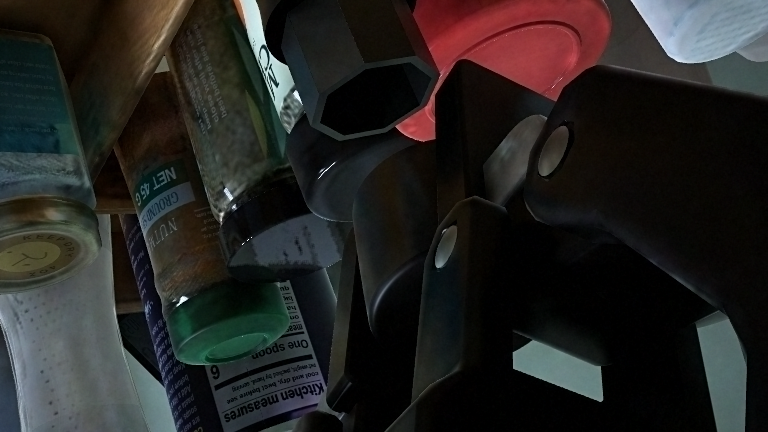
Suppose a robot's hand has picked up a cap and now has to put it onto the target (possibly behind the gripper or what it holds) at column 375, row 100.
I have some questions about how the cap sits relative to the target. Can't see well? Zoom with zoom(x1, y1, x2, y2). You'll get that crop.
zoom(270, 0, 570, 300)
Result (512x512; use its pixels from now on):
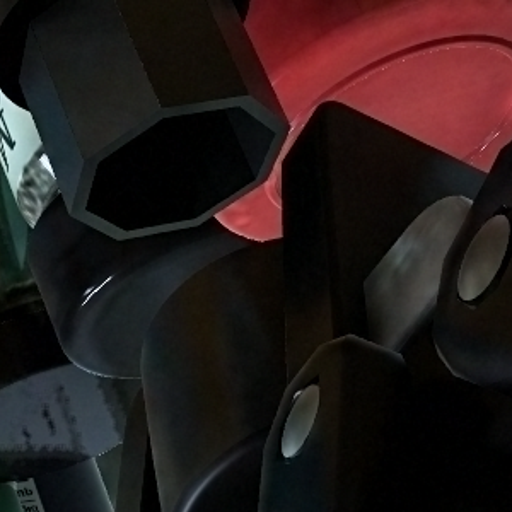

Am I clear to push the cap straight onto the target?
No. Tilt the cap's rear end 4.8° to the right and 22.4° away from the viewer, pivoting on its leading end. Move the cap 2.6 mm to the left and 1.9 mm toward the viewer. Then guide it straight on.

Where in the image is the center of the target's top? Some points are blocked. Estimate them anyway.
(180, 172)

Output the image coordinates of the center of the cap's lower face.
(288, 351)

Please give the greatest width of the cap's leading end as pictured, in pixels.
300

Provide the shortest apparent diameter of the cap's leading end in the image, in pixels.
210

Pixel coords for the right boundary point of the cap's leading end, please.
(431, 300)

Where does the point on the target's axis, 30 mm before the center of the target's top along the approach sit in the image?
(302, 461)

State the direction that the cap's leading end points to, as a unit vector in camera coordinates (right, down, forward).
[-0.16, -0.69, 0.71]

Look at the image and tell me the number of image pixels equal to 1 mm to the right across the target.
11.0

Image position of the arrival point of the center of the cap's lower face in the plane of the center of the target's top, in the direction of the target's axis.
(210, 171)
